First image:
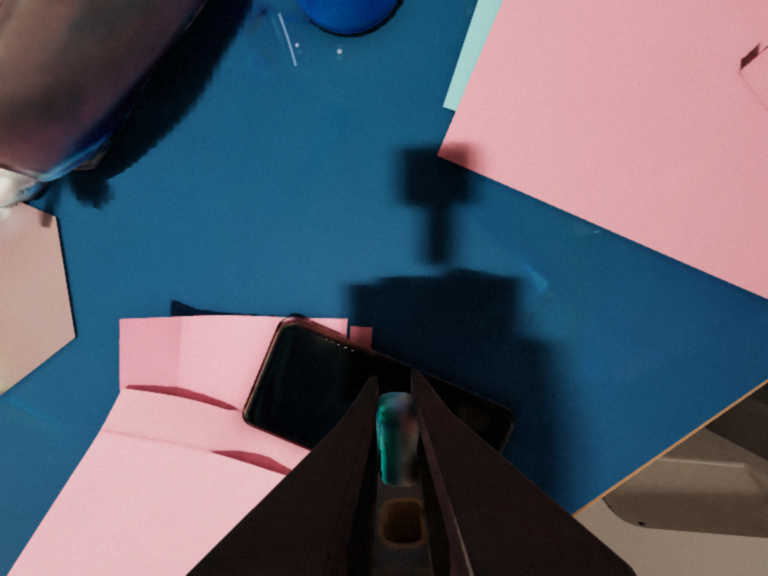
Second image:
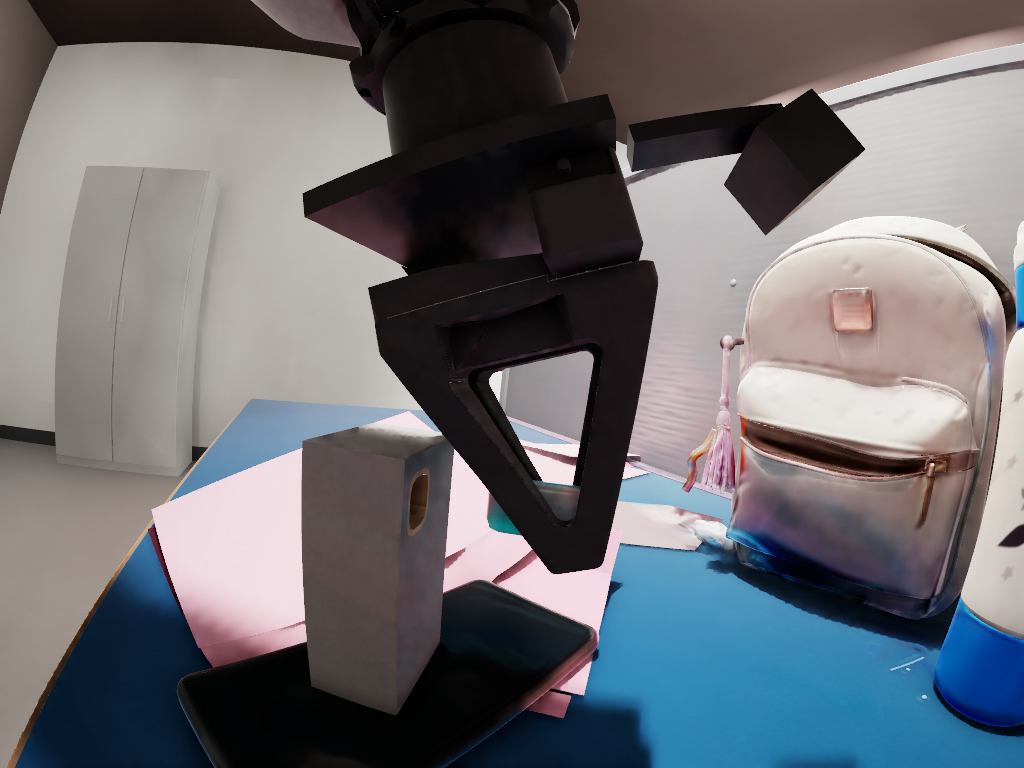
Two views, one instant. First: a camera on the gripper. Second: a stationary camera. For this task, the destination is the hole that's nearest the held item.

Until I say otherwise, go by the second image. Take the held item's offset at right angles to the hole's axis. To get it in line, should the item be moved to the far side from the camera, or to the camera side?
To the far side from the camera, 1.5 mm.

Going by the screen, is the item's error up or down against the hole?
The error is up on the screen.

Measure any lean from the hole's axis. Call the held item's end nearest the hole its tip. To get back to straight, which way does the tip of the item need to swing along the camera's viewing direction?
Toward the camera

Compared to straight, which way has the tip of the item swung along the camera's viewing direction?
Away from the camera

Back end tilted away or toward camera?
toward
